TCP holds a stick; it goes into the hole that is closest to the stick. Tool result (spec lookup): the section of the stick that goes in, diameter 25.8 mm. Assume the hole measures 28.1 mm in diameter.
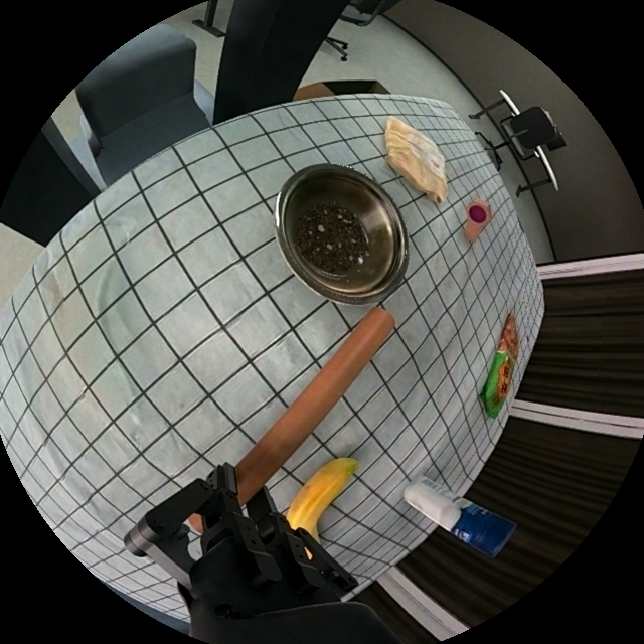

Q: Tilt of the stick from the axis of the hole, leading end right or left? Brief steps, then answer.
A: Leading end at (383, 317)
50 mm back along its center line: (349, 361)
If it were straight, that would be at (344, 357)
The difference has a component of 5.5 px right
At about 1.25 px/mm, that's 5.5 / 1.25 = 4.4 mm
Its tail end leans asin(4.4 / 50) = 5° that way, so its leading end points left
So: Left
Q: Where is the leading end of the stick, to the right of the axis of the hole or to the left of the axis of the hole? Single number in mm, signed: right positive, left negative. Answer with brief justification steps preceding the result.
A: Leading end at (383, 317), hole at (477, 214)
Gap along the axis ≈ 255.2 mm
Pushed straight in, it lands at (473, 212)
Its miss has a component of 4.8 px left
Scale that way ≈ 0.64 px/mm
Offset = 4.8 / 0.64 = 7.5 mm
So: -7.5
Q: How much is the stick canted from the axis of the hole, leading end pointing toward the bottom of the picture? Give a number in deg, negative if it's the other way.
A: -1
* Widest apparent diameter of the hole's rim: 18 px
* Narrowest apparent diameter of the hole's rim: 15 px
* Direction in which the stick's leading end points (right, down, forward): [0.63, -0.70, 0.33]
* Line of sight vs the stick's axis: 61 degrees
